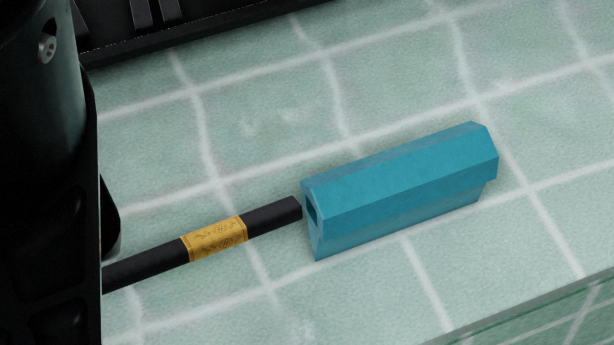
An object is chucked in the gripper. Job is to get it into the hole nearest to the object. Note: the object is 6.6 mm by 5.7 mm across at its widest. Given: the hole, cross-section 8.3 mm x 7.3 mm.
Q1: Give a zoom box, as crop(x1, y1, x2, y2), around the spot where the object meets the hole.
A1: crop(210, 140, 330, 260)
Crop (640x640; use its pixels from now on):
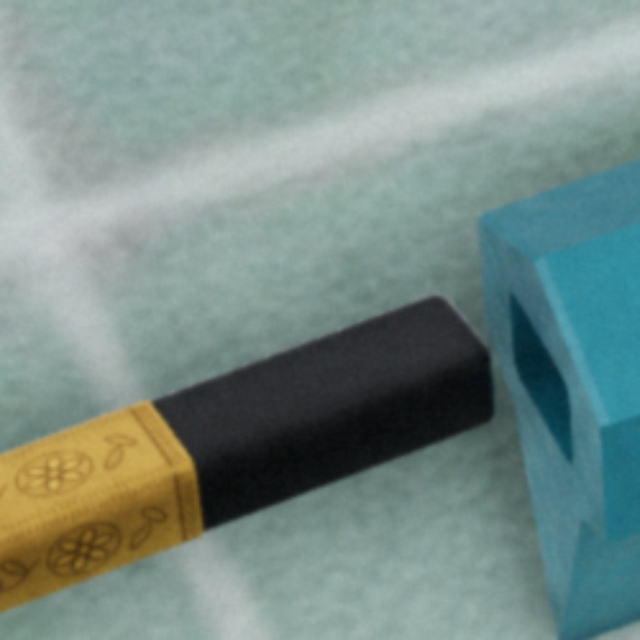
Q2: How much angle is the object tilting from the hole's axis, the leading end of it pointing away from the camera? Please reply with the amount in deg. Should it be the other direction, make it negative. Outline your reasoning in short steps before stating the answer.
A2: If it were straight, the object would be seen about 77° from end-on
It's seen about 72° from end-on
Its back end leans 77 - 72 = 5° nearer to the camera, so its leading end points further from the camera
=> 5
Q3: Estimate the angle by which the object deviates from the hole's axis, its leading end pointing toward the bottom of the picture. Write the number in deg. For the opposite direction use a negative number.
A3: -1
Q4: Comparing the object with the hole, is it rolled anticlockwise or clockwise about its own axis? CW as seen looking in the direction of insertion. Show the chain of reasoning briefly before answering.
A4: Across its leading end, its midline runs from (469, 315) to (476, 391)
Matched to the hole, that would run from (473, 320) to (473, 387)
So it's rolled about 8° anticlockwise
=> Anticlockwise
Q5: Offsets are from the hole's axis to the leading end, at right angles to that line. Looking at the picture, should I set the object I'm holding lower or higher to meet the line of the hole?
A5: lower
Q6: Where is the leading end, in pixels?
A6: (473, 354)
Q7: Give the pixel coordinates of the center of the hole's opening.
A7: (541, 378)
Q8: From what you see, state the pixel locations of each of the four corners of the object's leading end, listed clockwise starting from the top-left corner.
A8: (443, 283), (496, 348), (503, 424), (450, 359)
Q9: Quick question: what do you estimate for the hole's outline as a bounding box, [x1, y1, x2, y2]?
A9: [508, 284, 574, 472]
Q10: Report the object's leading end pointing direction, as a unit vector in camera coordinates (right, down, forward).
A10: [0.89, -0.33, 0.32]
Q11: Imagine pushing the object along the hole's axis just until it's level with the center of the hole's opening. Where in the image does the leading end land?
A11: (529, 334)
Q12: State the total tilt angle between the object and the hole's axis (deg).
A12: 5°
